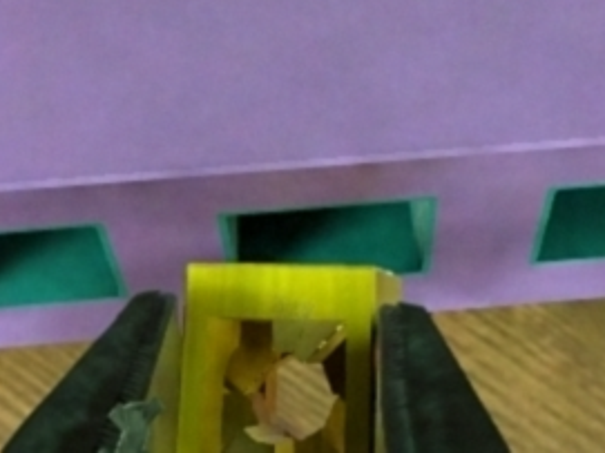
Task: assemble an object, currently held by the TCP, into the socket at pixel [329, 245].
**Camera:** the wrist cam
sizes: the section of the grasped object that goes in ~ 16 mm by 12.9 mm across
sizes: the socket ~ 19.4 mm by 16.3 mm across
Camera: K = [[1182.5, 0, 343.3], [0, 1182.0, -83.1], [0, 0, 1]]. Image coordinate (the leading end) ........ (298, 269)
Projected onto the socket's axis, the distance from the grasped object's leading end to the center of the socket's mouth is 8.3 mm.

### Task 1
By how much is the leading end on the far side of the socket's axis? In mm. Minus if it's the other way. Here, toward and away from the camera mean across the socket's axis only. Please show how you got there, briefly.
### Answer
Leading end at (298, 269), socket at (329, 245)
Gap along the axis ≈ 8.3 mm
Pushed straight in, it lands at (293, 182)
Its miss has a component of 65.1 px toward the camera
Scale that way ≈ 4.79 px/mm
Offset = 65.1 / 4.79 = 13.6 mm
So: -13.6

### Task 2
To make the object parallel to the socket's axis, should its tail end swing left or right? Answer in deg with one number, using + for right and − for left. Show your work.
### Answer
Leading end at (298, 269)
10 mm back along its center line: (293, 393)
If it were straight, that would be at (305, 386)
The difference has a component of 12.8 px left
At about 12.16 px/mm, that's 12.8 / 12.16 = 1.1 mm
Its tail end leans asin(1.1 / 10) = 6° that way, so its leading end points right
So: 6

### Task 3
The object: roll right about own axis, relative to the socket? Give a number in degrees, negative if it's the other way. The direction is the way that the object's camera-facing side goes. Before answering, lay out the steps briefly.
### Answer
Across its leading end, its midline runs from (210, 268) to (389, 270)
Matched to the socket, that would run from (206, 267) to (390, 271)
So it's rolled about 12° left
So: -12

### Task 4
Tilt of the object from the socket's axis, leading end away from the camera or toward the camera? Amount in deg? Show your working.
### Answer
If it were straight, the object would be seen about 66° from end-on
It's seen about 87° from end-on
Its tail end leans 87 - 66 = 21° away from the camera, so its leading end points toward the camera
So: toward, 21°

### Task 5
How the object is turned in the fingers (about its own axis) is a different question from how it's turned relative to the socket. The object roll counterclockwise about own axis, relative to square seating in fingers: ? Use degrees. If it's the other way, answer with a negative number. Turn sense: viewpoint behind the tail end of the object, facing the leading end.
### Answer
12
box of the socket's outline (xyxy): [225, 199, 429, 286]
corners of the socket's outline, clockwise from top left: (225, 215), (429, 199), (422, 271), (238, 286)
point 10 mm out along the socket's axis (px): (336, 344)
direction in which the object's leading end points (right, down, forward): [0.03, -0.94, 0.34]
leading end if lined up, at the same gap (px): (335, 327)
